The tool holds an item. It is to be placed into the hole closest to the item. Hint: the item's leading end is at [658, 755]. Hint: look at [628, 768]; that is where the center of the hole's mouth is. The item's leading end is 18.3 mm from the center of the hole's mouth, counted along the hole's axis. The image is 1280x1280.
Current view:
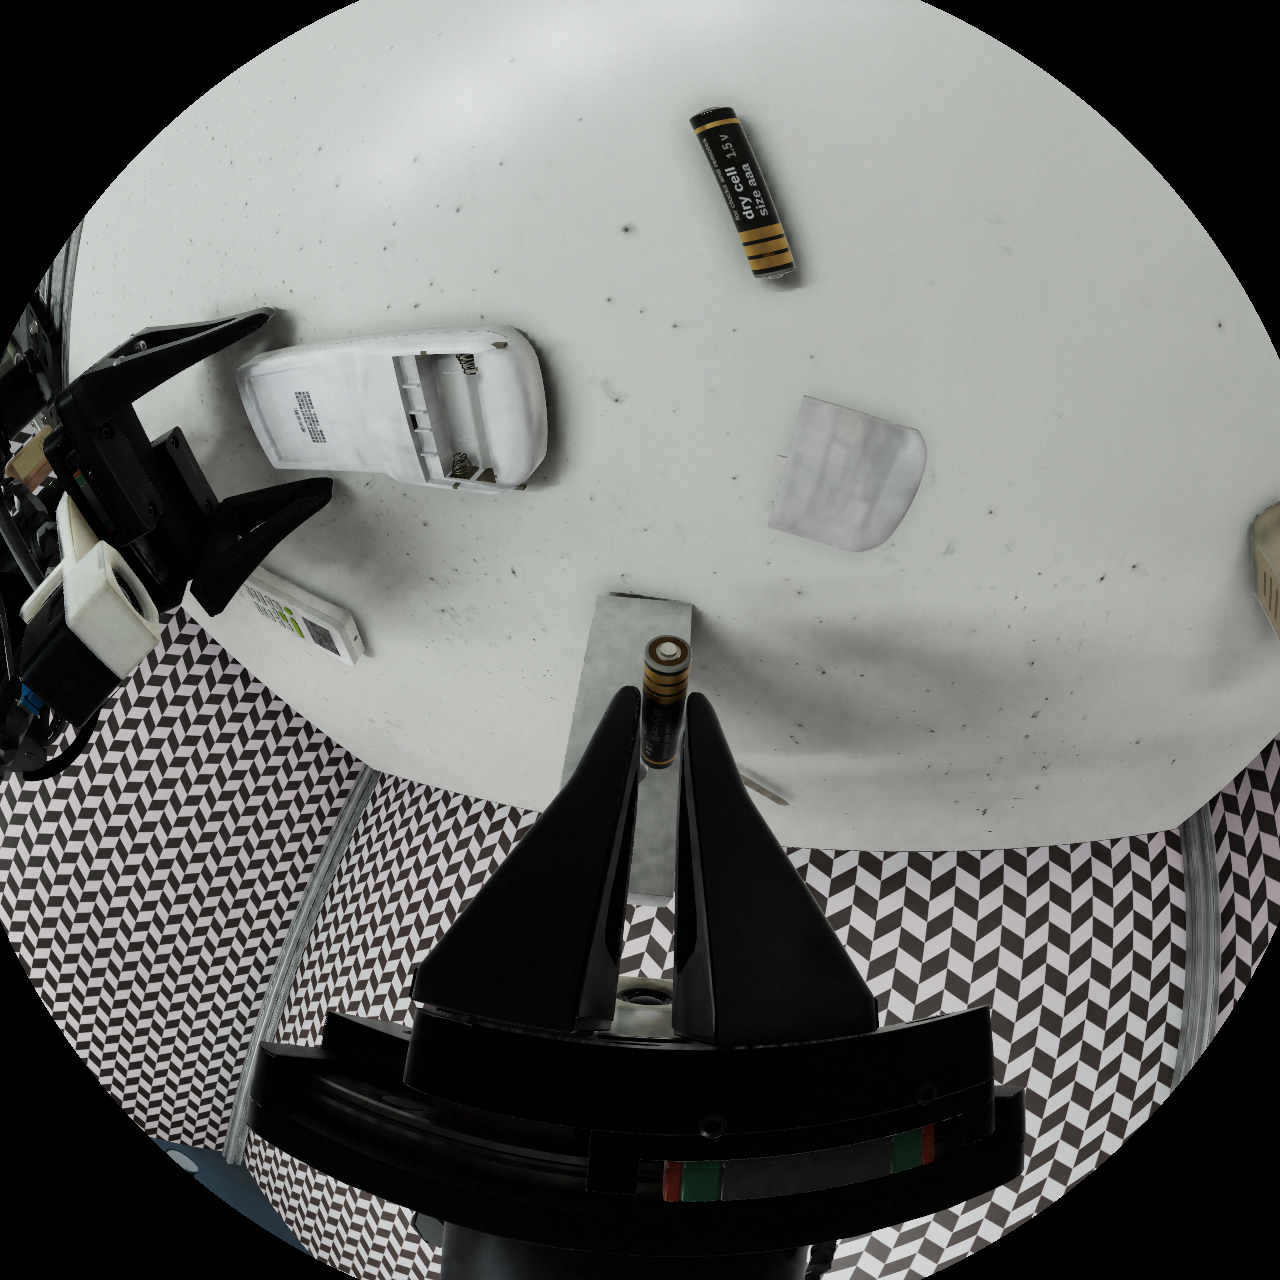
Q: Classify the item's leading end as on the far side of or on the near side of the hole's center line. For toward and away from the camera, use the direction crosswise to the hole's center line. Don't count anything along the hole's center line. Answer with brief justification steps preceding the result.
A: Leading end at [658, 755], hole at [628, 768]
Gap along the axis ≈ 18.3 mm
Pushed straight in, it lands at [655, 778]
Its miss has a component of 8.6 px to the near side
Scale that way ≈ 2.96 px/mm
Offset = 8.6 / 2.96 = 2.9 mm
Answer: Near side
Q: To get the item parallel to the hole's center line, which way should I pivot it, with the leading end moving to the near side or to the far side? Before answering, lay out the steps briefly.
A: If it were straight, the item would be seen about 23° from end-on
It's seen about 31° from end-on
Its tail end leans 31 - 23 = 8° to the far side, so its leading end points to the near side
Answer: Far side
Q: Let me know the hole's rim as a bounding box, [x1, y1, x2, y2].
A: [608, 750, 647, 786]
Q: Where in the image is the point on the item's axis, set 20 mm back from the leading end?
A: [662, 714]
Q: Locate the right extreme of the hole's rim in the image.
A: [647, 769]
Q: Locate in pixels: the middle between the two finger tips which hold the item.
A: [663, 707]
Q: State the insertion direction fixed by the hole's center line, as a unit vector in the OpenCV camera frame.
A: [-0.02, 0.60, 0.80]
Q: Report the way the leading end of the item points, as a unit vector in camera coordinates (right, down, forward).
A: [-0.02, 0.70, 0.71]
